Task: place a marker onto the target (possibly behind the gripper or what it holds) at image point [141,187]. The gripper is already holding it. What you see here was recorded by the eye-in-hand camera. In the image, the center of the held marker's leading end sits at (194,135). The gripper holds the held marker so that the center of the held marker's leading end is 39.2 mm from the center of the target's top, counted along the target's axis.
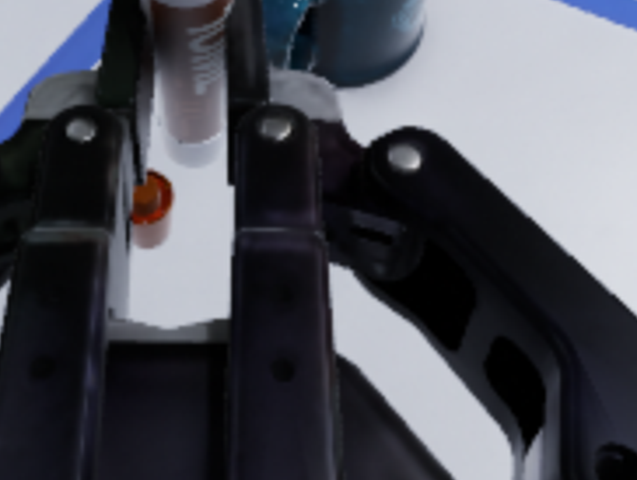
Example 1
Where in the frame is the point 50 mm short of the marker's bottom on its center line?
(189,46)
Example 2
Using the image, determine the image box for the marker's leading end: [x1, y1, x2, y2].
[160, 103, 229, 168]
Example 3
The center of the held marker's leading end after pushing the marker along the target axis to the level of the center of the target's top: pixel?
(199,204)
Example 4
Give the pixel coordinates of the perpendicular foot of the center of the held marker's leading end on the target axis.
(129,117)
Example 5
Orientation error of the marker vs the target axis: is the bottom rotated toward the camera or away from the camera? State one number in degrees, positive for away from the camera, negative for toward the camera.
10
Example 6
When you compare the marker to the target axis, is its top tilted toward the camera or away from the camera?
toward
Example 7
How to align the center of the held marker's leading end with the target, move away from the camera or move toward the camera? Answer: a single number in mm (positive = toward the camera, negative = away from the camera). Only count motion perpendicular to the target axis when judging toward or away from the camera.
-8
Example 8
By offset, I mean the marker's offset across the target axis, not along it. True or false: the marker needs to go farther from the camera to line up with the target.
True
